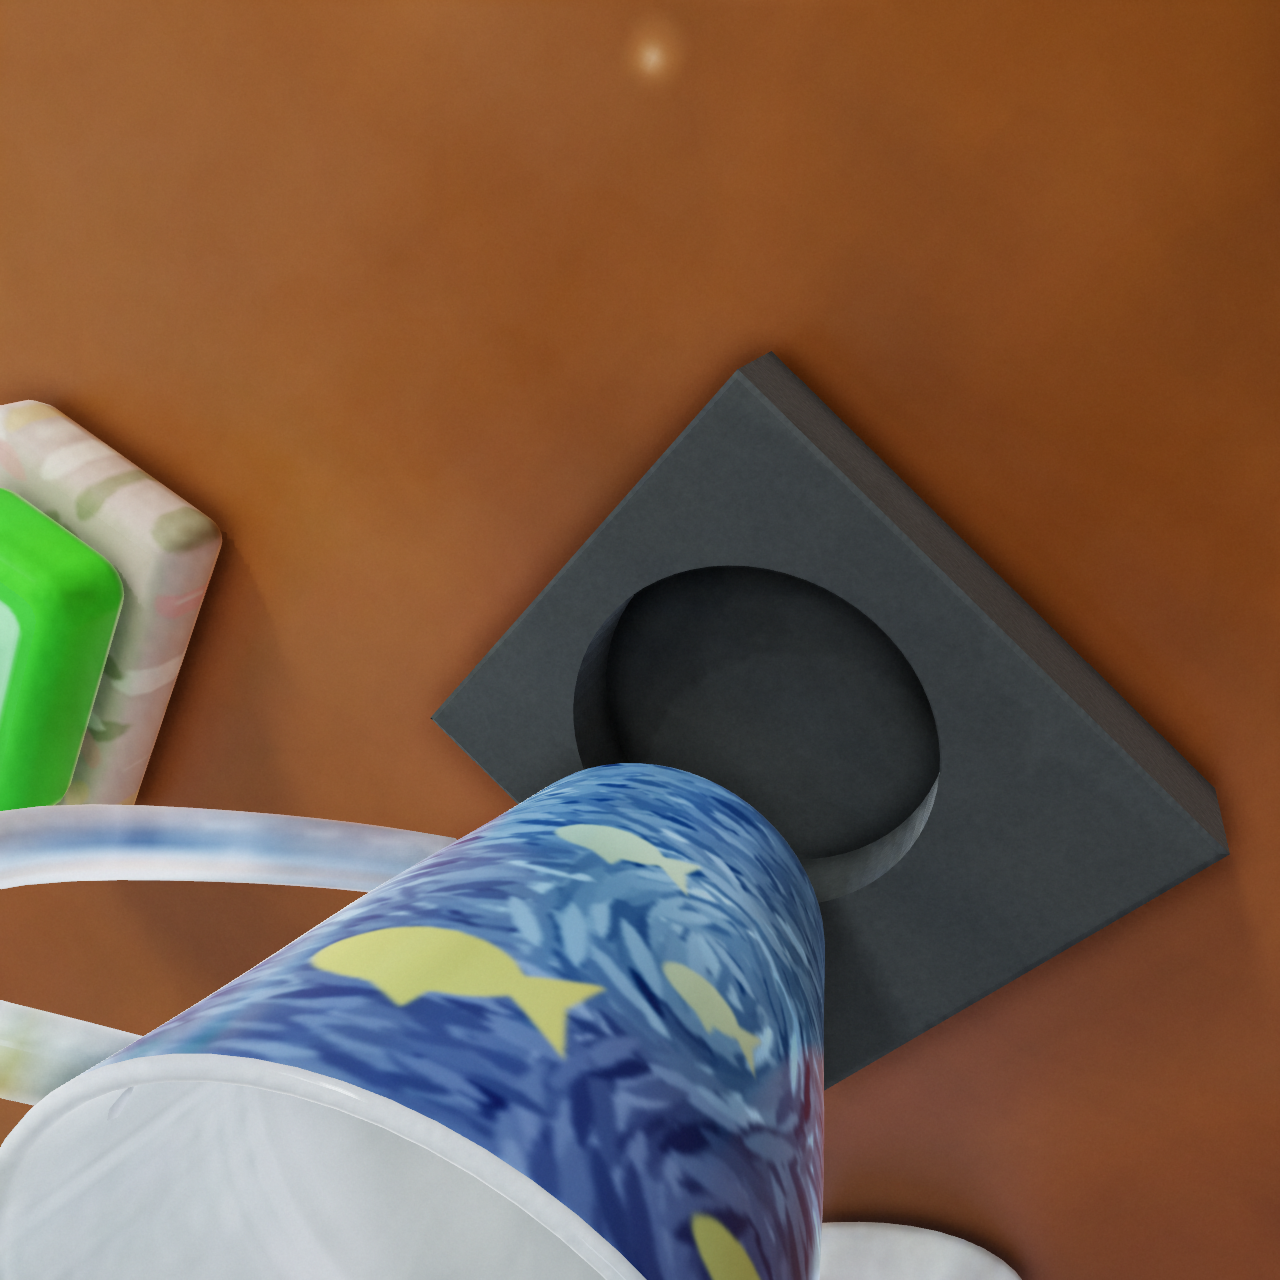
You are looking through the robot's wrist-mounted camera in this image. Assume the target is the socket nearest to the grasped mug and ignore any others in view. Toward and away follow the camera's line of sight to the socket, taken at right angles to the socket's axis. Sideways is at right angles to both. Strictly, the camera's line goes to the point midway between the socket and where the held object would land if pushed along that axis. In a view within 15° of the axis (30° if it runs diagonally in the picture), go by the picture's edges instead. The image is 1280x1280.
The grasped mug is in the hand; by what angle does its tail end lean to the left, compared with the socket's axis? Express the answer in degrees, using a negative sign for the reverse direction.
0

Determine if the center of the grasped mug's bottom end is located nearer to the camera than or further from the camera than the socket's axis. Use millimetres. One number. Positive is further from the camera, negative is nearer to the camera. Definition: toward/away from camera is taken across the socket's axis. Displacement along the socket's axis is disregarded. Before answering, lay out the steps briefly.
Leading end at (658, 912), socket at (745, 745)
Gap along the axis ≈ 12.5 mm
Pushed straight in, it lands at (678, 877)
Its miss has a component of 147.0 px further from the camera
Scale that way ≈ 4.2 px/mm
Offset = 147.0 / 4.2 = 35.0 mm
Answer: +35.0

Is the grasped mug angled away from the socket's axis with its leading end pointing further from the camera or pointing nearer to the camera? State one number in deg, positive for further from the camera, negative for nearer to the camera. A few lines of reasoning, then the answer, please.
Leading end at (658, 912)
50 mm back along its center line: (558, 1085)
If it were straight, that would be at (548, 1102)
The difference has a component of 18.5 px nearer to the camera
At about 4.44 px/mm, that's 18.5 / 4.44 = 4.2 mm
Its tail end leans asin(4.2 / 50) = 5° that way, so its leading end points further from the camera
Answer: +5

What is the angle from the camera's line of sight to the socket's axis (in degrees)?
31

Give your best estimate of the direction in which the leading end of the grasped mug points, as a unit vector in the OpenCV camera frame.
[0.32, -0.30, 0.90]

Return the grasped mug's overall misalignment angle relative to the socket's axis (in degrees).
5
